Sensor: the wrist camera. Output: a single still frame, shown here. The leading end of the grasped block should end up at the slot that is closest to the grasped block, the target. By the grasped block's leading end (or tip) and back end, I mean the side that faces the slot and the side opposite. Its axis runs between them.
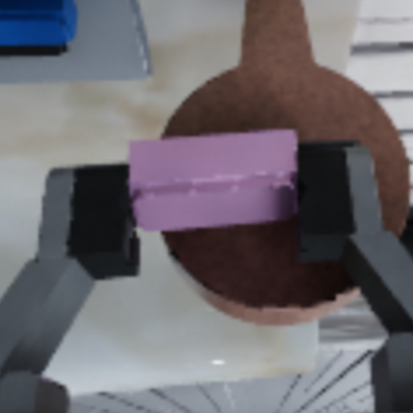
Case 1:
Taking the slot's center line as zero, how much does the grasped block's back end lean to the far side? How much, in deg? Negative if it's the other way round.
+12
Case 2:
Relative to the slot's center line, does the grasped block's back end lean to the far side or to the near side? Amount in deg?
Far side, 12°
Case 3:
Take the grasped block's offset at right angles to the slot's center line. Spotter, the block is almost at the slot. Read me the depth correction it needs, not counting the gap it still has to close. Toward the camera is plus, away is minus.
-10.9 mm
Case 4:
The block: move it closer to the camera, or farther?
Farther
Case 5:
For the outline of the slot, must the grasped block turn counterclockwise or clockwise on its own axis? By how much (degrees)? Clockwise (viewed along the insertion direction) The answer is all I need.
Clockwise, 2°
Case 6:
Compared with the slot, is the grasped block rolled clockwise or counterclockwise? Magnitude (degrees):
Counterclockwise, 2°
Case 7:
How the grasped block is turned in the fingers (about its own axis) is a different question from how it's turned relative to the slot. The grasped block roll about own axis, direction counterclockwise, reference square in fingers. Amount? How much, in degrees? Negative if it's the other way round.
+1
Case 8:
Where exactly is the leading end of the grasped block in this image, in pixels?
[218, 203]
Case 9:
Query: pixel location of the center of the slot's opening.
[283, 171]
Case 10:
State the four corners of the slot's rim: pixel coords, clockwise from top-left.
[210, 148], [352, 142], [358, 195], [209, 203]
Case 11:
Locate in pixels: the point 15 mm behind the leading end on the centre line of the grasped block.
[213, 163]
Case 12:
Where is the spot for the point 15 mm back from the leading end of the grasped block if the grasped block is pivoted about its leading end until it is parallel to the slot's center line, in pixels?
[215, 178]
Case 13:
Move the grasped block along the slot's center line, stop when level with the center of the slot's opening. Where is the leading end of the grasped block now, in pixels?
[220, 219]
